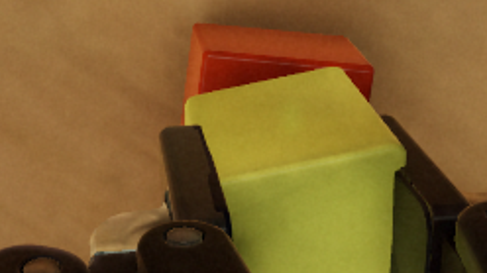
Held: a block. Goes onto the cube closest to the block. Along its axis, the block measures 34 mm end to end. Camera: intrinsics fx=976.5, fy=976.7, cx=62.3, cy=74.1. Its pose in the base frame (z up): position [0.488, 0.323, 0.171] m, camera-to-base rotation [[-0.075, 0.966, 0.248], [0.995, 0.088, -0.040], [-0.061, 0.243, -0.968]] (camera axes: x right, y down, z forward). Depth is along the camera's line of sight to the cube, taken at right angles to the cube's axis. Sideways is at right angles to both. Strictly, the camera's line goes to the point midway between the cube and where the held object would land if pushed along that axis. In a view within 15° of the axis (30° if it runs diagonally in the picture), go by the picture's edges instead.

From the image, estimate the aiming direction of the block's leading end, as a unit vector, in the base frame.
[-0.11, -0.07, -0.99]
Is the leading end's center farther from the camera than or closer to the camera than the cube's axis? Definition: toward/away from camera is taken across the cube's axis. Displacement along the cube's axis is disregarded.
closer
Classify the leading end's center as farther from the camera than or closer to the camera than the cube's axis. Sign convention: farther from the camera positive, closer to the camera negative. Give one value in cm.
-0.28
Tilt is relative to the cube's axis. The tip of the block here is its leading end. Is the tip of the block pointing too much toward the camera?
Yes
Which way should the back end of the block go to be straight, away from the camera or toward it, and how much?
Toward the camera, 8 degrees.
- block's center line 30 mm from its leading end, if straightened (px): [288, 213]
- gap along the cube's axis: 0.96 cm
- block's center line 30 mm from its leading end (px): [299, 234]
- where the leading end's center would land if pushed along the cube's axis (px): [254, 135]
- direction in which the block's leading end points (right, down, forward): [0.00, -0.35, 0.94]
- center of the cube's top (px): [278, 140]
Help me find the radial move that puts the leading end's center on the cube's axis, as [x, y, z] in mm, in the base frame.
[0.6, 4.5, 0.0]
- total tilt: 8°
